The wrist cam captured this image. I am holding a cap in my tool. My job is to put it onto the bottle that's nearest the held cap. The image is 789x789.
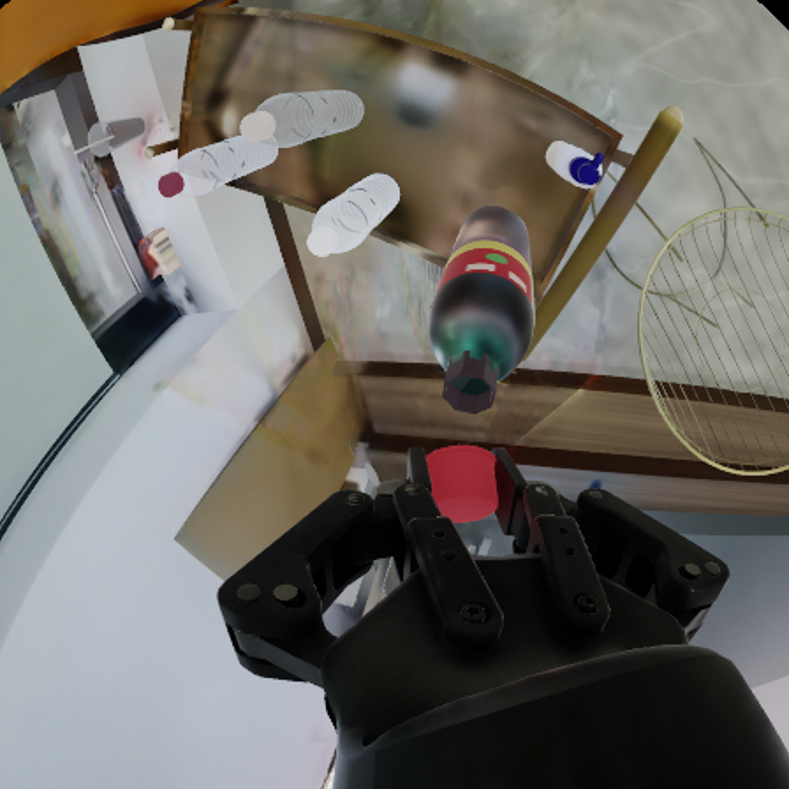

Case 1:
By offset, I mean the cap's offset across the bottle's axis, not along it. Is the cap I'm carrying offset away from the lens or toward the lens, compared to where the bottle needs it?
It's offset away from the lens.

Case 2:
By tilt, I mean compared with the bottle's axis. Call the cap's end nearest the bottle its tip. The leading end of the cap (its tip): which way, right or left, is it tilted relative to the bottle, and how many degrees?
Left, 14°

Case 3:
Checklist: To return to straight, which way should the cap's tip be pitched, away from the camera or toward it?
The tip should be pitched 7° away from the camera.

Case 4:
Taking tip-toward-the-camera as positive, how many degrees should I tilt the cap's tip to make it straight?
-7 degrees

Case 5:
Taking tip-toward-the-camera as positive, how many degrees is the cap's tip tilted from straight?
7 degrees

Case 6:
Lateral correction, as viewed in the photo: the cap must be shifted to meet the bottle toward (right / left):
Left

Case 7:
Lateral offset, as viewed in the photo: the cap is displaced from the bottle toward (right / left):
Right
